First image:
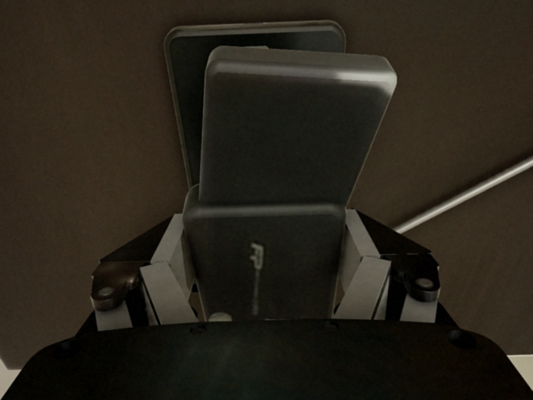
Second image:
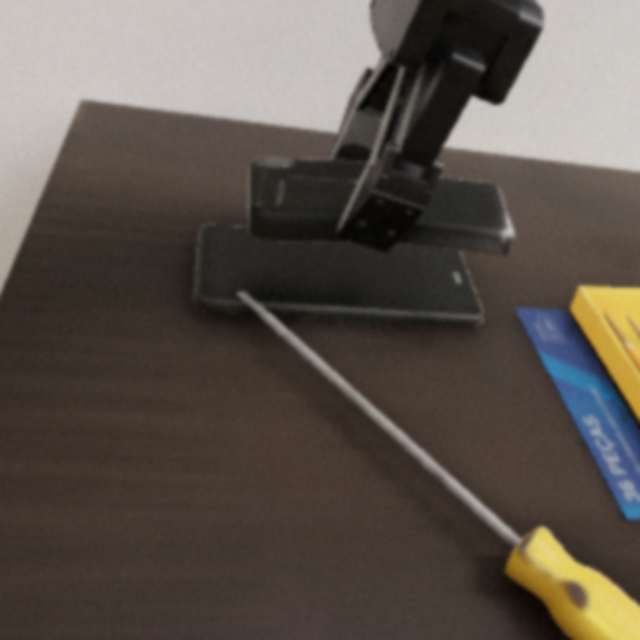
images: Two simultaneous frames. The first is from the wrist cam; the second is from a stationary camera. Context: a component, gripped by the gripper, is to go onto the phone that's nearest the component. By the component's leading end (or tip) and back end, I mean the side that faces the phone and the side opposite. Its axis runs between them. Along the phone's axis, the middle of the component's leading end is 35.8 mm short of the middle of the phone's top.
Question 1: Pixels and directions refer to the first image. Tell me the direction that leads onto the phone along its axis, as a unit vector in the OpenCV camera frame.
[-0.02, -0.58, 0.81]

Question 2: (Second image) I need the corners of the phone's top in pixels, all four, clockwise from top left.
[199, 221], [459, 243], [487, 318], [194, 299]

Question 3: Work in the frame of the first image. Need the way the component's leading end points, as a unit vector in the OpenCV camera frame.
[-0.01, -0.65, 0.76]

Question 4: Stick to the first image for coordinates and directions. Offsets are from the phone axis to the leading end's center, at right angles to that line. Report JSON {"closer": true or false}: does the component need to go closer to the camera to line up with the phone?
{"closer": false}

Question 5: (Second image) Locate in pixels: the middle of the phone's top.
[339, 268]

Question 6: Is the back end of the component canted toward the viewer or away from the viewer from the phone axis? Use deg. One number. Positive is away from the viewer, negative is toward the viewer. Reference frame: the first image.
+5

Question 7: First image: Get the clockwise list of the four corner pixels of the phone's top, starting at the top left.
[160, 30], [348, 23], [326, 289], [207, 294]

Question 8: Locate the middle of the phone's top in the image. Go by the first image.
[261, 189]

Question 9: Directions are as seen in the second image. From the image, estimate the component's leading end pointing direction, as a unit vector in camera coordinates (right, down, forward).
[-0.11, 0.83, 0.55]

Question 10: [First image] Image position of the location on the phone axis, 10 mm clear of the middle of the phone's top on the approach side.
[262, 201]

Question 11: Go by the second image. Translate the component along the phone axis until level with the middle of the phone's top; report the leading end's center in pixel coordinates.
[363, 274]

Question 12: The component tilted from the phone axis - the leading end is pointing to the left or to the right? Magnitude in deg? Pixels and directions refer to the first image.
Right, 1°

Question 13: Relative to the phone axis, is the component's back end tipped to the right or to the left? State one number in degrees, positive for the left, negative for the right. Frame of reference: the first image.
+1

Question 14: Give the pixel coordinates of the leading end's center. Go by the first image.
[269, 213]

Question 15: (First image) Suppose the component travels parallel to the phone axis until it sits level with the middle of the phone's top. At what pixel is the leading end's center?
[267, 167]

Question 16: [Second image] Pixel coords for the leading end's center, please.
[375, 216]

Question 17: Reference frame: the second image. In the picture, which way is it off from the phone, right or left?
right

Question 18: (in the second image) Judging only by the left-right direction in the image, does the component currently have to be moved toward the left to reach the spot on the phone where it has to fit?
Yes
